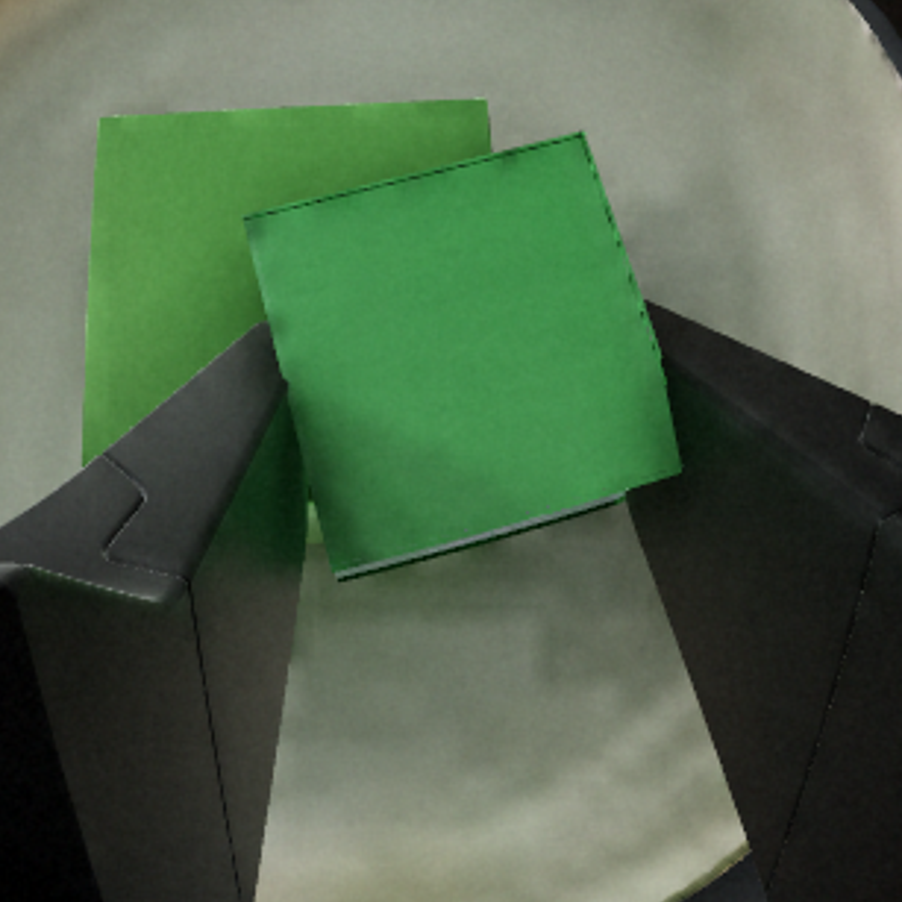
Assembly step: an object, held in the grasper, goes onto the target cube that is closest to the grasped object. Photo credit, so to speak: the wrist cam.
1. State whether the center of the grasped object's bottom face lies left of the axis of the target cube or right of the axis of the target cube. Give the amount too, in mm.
right, 17 mm

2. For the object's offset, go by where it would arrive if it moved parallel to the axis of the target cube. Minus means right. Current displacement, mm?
-17 mm
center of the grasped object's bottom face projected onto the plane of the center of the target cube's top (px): [441, 417]
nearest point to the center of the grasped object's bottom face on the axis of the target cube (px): [286, 279]
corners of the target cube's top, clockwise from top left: [98, 114], [488, 95], [517, 497], [76, 505]

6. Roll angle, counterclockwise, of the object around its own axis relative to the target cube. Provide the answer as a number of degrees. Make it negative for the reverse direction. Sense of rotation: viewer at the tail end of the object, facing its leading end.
13.3

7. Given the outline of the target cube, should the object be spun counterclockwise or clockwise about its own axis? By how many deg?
clockwise, 13.3 degrees
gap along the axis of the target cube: 5 mm

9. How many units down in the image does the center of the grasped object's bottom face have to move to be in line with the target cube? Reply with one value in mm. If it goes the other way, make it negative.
-15

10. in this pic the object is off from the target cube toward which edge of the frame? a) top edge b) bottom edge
b

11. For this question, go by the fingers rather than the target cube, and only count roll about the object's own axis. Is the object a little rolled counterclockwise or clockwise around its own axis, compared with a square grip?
counterclockwise
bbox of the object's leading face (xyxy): [268, 240, 619, 583]

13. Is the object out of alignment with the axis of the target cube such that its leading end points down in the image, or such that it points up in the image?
up

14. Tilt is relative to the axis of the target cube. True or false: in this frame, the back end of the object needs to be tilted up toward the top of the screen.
True
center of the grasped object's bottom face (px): [442, 407]
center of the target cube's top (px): [291, 294]
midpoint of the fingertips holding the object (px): [434, 365]
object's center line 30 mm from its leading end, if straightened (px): [449, 332]

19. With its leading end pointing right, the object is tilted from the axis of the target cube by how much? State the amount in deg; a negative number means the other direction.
-2.9

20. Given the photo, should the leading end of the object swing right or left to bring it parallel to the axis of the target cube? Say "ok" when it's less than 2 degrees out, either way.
right
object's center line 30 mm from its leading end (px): [468, 341]
